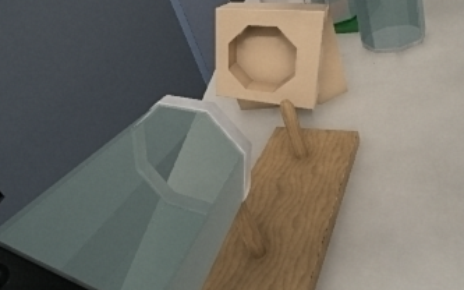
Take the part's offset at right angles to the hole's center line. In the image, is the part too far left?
No

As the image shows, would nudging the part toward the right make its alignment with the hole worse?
Yes

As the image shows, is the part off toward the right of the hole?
Yes

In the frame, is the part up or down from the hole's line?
It's down from the line in the frame.

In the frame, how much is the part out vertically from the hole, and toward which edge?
5 mm, toward the bottom edge
